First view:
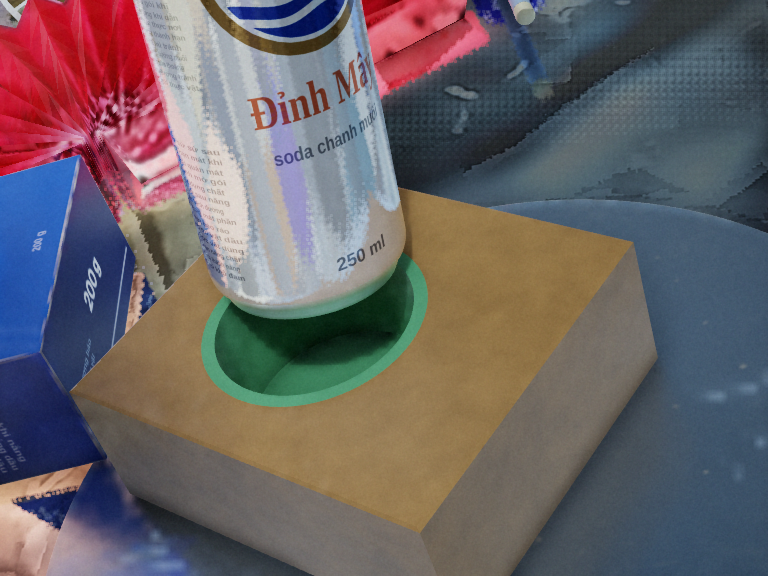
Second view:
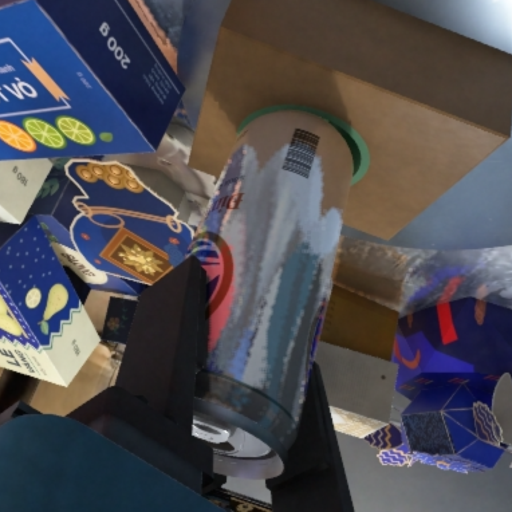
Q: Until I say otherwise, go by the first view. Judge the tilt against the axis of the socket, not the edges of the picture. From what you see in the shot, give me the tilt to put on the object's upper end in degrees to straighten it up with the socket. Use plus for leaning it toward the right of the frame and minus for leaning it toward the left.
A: -8°

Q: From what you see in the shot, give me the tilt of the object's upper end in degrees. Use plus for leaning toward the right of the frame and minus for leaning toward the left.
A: 8°

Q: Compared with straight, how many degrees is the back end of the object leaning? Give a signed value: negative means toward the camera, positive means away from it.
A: +9°

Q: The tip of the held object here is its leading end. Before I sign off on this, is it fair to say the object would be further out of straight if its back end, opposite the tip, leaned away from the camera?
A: Yes

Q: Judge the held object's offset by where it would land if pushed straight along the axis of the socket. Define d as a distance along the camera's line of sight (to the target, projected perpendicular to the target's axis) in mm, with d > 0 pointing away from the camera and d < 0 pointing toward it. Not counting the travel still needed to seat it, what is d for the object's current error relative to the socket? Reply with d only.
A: 8.3

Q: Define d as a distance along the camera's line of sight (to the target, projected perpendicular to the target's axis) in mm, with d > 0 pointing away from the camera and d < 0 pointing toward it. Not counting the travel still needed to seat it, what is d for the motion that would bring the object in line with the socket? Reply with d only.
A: -8.3

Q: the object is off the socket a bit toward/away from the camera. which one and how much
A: away, 8.3 mm

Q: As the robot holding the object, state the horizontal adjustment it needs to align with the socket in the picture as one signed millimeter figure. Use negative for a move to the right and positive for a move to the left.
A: +4.5 mm
